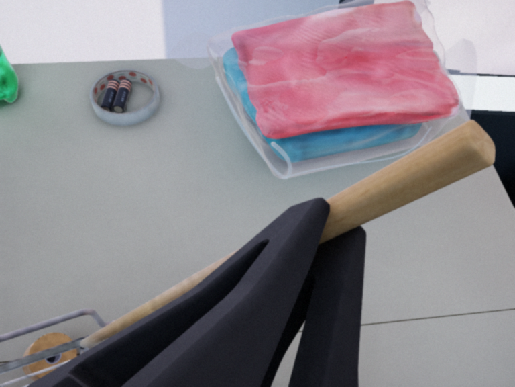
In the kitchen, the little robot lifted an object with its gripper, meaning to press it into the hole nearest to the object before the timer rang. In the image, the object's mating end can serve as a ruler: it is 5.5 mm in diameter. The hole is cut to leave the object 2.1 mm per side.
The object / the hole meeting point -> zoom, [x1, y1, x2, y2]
[20, 287, 120, 387]
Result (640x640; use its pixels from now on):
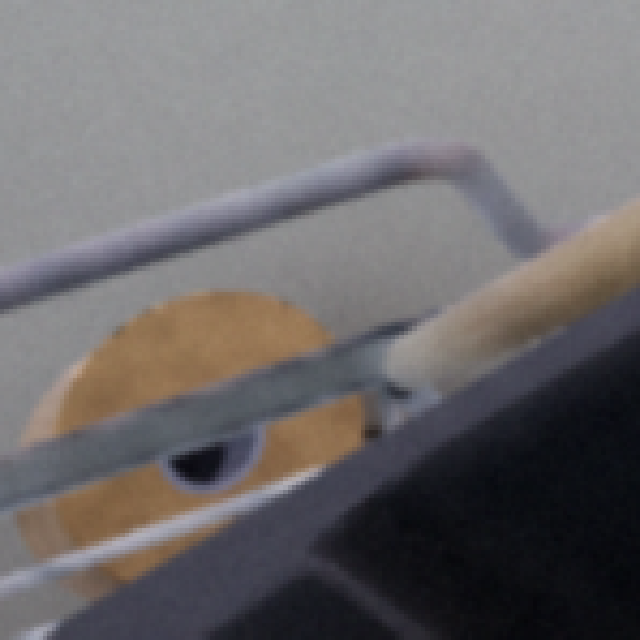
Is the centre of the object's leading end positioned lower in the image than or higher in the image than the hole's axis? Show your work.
Leading end at (412, 362), hole at (210, 440)
Gap along the axis ≈ 103.5 mm
Pushed straight in, it lands at (220, 453)
Its miss has a component of 12.9 px down in the image
Scale that way ≈ 9.21 px/mm
Offset = 12.9 / 9.21 = 1.4 mm
Answer: lower
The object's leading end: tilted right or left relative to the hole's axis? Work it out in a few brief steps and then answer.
Leading end at (412, 362)
50 mm back along its center line: (601, 266)
If it were straight, that would be at (556, 293)
The difference has a component of 41.4 px right
At about 13.41 px/mm, that's 41.4 / 13.41 = 3.1 mm
Its tail end leans asin(3.1 / 50) = 4° that way, so its leading end points left
Answer: left
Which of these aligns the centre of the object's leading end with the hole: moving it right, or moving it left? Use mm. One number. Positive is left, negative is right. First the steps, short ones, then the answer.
Leading end at (412, 362), hole at (210, 440)
Gap along the axis ≈ 103.5 mm
Pushed straight in, it lands at (220, 453)
Its miss has a component of 12.2 px right
Scale that way ≈ 9.14 px/mm
Offset = 12.2 / 9.14 = 1.3 mm
Answer: 1.3
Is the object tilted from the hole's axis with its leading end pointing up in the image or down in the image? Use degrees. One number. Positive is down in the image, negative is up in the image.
3
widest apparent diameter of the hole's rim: 96 px
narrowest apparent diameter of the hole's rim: 82 px
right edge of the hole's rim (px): (255, 442)
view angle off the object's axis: 17°
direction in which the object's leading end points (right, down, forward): [-0.57, 0.39, 0.72]
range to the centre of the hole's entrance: 38.2 cm
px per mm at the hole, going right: 9.1
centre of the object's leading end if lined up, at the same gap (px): (399, 344)
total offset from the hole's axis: 1.9 mm
